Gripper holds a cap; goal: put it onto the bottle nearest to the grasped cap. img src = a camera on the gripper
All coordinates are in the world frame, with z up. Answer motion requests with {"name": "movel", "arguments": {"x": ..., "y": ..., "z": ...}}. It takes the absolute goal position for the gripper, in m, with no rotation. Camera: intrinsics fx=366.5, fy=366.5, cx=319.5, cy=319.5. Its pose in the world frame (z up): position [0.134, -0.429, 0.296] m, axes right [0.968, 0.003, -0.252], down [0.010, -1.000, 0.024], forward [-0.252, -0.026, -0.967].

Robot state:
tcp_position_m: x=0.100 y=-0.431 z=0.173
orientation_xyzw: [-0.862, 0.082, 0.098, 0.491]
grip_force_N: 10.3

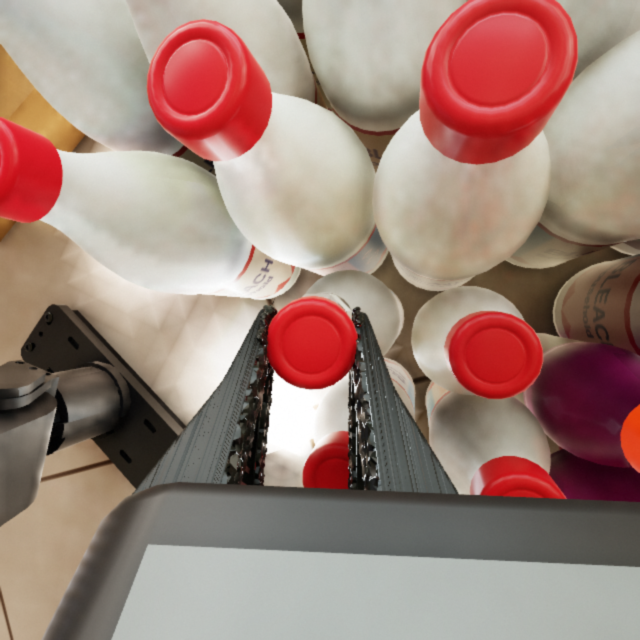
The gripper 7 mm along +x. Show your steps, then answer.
Now at x=0.100 y=-0.431 z=0.173
Move by x=0.007 y=0.000 z=0.000
x: 0.100 + 0.007 = 0.107
y: -0.431 + 0.000 = -0.431
z: 0.173 + 0.000 = 0.173
Answer: {"name": "movel", "arguments": {"x": 0.107, "y": -0.431, "z": 0.173}}
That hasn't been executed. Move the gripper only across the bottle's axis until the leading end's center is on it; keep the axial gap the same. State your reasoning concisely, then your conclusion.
Now at x=0.100 y=-0.431 z=0.173
Move by x=-0.001 y=0.005 z=0.000
x: 0.100 - 0.001 = 0.099
y: -0.431 + 0.005 = -0.426
z: 0.173 + 0.000 = 0.173
Answer: {"name": "movel", "arguments": {"x": 0.099, "y": -0.426, "z": 0.173}}
